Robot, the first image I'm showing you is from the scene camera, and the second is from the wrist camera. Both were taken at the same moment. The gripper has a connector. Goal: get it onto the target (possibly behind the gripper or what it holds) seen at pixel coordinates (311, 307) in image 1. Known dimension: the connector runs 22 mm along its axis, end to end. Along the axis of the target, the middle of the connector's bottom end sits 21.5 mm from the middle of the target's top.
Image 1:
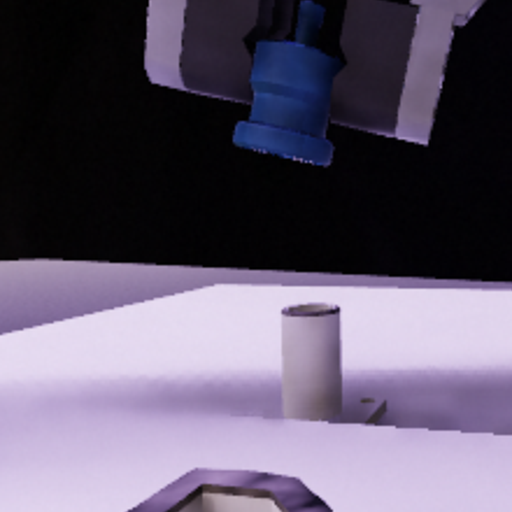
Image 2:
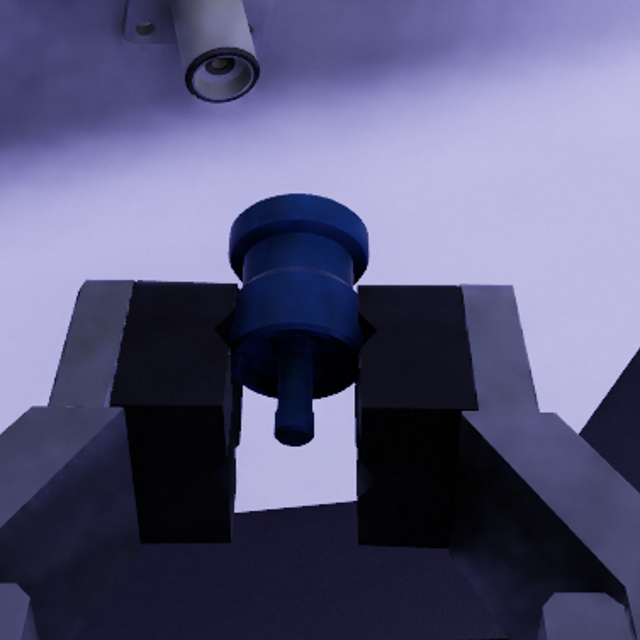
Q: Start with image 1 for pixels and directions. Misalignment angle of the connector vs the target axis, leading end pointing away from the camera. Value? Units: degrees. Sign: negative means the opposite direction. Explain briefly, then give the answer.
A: If it were straight, the connector would be seen about 95° from end-on
It's seen about 91° from end-on
Its rear end leans 95 - 91 = 4° closer to the camera, so its leading end points farther from the camera
Final answer: 4

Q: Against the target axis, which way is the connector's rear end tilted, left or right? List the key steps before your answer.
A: Leading end at (282,155)
20 mm back along its center line: (310,16)
If it were straight, that would be at (279,13)
The difference has a component of 31.6 px right
At about 7.27 px/mm, that's 31.6 / 7.27 = 4.3 mm
Its rear end leans asin(4.3 / 20) = 12° that way, so its leading end points left
Final answer: Right

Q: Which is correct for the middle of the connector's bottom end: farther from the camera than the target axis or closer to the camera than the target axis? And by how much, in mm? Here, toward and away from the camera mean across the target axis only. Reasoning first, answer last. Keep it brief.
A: Image 1: leading end at (282,155), target at (311,307)
Image 2: leading end at (299,235), target at (223,78)
Let g be the gap along the axis, d the offset away from image 1's camera, and s the offset to the right in image 1
s ≈ -3.6 mm
In image 1 it looks 21.7 mm out along the axis: 0.99 g + 0.16 d = 21.7
In image 2 it looks 16.9 mm out along the axis: 0.71 g + 0.7 d + 0.07 s = 16.9
Solving: g = 21.5 mm, d = 2.7 mm
Final answer: 2.7 mm farther
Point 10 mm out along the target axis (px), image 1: (309,236)
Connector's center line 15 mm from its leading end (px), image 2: (295,368)
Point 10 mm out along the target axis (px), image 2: (238,144)
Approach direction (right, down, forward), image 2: [-0.20, -0.68, 0.70]
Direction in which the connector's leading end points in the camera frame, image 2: [0.02, -0.69, 0.72]
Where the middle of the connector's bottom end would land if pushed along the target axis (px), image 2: (259,84)
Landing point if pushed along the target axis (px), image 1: (285,305)

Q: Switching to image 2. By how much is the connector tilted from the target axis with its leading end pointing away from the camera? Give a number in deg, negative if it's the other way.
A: 2

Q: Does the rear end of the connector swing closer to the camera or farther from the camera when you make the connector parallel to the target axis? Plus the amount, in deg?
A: 2° farther
